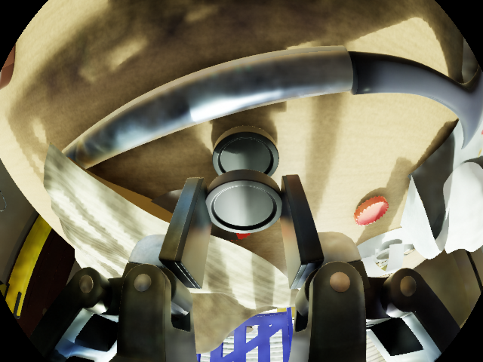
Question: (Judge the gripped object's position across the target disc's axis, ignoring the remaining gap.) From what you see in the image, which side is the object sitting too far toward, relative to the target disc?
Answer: The left
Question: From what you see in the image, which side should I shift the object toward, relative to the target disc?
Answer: The right
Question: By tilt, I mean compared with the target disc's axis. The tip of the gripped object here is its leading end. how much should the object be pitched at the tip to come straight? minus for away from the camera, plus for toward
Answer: +4°
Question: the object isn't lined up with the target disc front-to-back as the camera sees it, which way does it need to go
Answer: forward, toward the camera
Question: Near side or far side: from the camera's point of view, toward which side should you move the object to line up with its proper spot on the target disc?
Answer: Near side
